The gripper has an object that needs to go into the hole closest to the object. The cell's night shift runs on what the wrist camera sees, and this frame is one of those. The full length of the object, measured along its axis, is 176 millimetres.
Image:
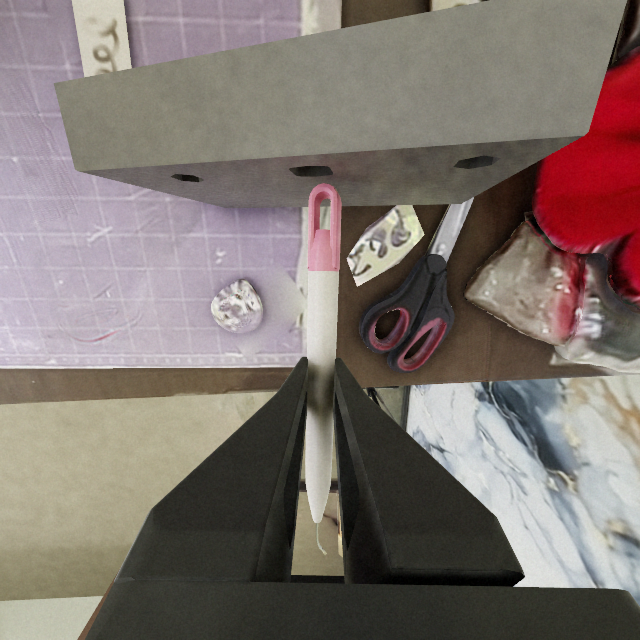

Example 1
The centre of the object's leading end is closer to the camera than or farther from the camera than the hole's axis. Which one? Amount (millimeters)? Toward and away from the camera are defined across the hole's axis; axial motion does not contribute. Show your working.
Leading end at [325, 185], hole at [311, 171]
Gap along the axis ≈ 3.2 mm
Pushed straight in, it lands at [325, 176]
Its miss has a component of 4.6 px farther from the camera
Scale that way ≈ 0.76 px/mm
Offset = 4.6 / 0.76 = 6.1 mm
Final answer: Farther, 6.1 mm
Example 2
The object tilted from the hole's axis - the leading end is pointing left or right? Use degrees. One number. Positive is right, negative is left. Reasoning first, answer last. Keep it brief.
Leading end at [325, 185]
50 mm back along its center line: [322, 311]
If it were straight, that would be at [322, 309]
The difference has a component of 0.7 px left
At about 2.26 px/mm, that's 0.7 / 2.26 = 0.3 mm
Its rear end leans asin(0.3 / 50) = 0° that way
Final answer: 0
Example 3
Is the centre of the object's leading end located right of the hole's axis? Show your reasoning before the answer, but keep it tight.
Leading end at [325, 185], hole at [311, 171]
Gap along the axis ≈ 3.2 mm
Pushed straight in, it lands at [325, 176]
Its miss has a component of 14.3 px right
Scale that way ≈ 2.65 px/mm
Offset = 14.3 / 2.65 = 5.4 mm
Final answer: Yes
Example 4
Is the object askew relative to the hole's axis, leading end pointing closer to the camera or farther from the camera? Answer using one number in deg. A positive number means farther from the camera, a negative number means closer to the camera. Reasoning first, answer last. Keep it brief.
If it were straight, the object would be seen about 78° from end-on
It's seen about 71° from end-on
Its rear end leans 78 - 71 = 7° closer to the camera, so its leading end points farther from the camera
Final answer: 7
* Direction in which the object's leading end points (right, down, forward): [0.02, -0.98, -0.17]
